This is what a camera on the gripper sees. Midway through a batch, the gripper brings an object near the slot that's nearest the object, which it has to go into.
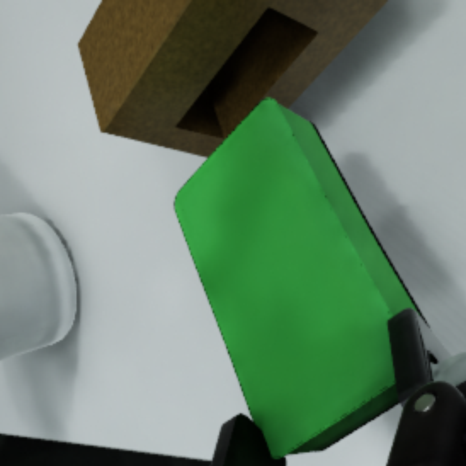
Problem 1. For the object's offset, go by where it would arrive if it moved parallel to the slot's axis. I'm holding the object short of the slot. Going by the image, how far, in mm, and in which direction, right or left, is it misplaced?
11 mm, left
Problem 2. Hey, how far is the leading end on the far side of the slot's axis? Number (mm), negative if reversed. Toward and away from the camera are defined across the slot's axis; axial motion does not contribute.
13
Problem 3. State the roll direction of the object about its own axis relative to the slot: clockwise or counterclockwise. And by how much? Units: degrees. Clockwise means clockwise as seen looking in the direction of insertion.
clockwise, 8°
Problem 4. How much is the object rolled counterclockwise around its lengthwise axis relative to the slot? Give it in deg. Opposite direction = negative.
-8
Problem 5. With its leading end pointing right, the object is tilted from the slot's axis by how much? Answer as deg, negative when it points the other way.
-4
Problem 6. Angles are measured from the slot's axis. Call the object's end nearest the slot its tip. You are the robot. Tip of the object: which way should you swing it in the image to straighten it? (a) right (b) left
a
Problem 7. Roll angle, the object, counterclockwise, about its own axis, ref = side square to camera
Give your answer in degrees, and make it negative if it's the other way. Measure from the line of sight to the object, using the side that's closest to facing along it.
30
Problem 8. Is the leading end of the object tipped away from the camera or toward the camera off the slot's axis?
away
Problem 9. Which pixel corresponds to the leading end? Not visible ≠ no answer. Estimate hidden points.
(238, 157)
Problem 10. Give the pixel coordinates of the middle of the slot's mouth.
(243, 82)
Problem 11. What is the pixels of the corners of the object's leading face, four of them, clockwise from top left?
(264, 94), (304, 119), (216, 208), (173, 193)
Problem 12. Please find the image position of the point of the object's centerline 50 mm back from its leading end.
(289, 268)
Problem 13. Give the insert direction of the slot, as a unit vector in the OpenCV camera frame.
[-0.32, -0.88, 0.34]
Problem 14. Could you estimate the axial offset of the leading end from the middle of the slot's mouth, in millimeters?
19 mm
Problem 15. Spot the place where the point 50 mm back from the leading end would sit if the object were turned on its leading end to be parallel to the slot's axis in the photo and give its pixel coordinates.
(281, 279)
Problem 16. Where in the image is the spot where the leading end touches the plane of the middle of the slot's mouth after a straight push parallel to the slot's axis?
(223, 116)
